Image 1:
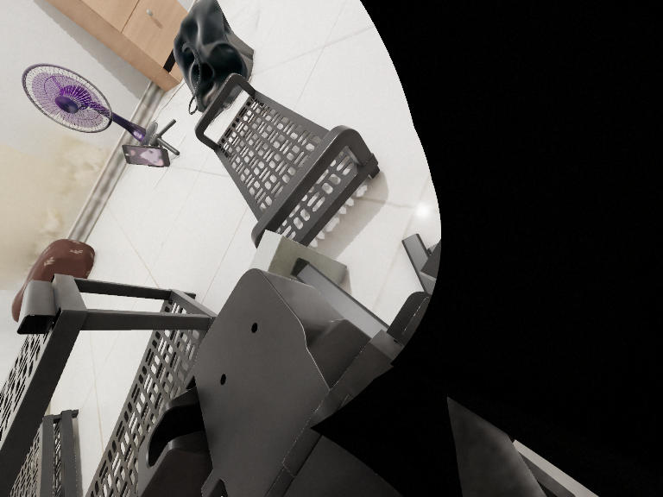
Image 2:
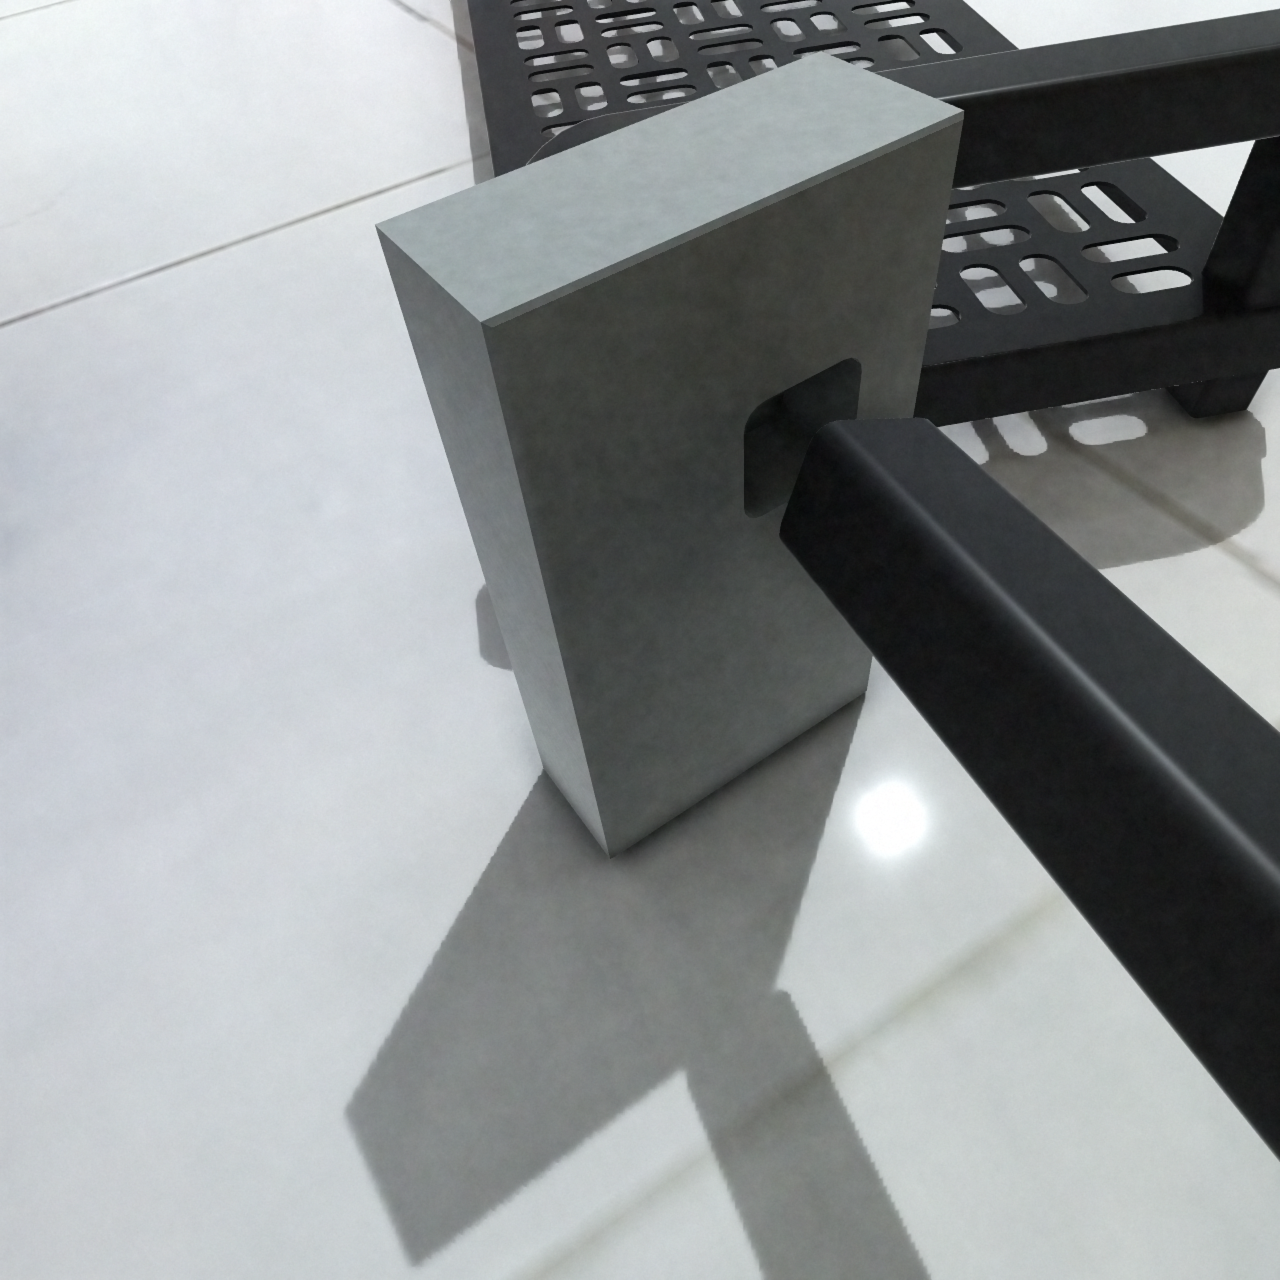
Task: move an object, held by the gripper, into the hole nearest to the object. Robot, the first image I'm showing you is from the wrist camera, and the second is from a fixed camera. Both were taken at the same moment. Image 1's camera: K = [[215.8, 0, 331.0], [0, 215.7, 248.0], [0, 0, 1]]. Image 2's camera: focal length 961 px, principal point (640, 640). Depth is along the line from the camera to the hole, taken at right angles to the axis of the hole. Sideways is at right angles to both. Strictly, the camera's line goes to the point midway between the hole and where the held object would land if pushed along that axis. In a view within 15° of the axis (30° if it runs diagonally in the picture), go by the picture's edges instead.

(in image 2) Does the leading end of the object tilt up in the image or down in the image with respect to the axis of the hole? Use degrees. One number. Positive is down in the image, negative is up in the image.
-7
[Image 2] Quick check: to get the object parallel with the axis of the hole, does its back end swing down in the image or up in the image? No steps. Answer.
up
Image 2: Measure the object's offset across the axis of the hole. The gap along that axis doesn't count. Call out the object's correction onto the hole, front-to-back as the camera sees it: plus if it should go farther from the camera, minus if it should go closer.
+3.3 mm
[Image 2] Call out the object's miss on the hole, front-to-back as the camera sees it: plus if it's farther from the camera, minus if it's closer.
-3.3 mm
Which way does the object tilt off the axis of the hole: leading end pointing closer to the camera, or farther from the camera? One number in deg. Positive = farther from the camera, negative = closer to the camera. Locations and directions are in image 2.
10
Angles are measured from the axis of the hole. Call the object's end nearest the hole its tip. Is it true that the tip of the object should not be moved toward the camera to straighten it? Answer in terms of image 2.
No
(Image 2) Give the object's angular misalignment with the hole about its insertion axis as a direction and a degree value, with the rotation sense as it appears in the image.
clockwise 19 deg
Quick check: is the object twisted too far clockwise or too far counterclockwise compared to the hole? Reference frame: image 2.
clockwise
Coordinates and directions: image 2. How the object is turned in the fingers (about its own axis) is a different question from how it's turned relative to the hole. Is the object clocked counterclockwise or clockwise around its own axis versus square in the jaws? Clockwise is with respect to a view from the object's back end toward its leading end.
clockwise
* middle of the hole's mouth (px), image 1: (300, 269)
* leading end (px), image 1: (306, 274)
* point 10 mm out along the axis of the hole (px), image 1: (306, 271)
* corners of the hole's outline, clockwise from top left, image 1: (297, 256), (310, 262), (303, 280), (289, 277)
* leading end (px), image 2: (853, 481)
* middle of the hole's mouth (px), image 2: (801, 440)
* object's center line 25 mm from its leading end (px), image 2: (949, 582)
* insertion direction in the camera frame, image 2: [-0.56, -0.61, 0.56]
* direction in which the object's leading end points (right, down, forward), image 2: [-0.38, -0.66, 0.65]
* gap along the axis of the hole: 14.5 mm
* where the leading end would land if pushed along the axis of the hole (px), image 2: (792, 434)
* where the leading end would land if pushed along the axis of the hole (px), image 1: (298, 270)
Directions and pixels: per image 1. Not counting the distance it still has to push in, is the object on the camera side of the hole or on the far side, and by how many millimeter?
On the camera side, 2.3 mm.
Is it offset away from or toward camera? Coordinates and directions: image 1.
Toward
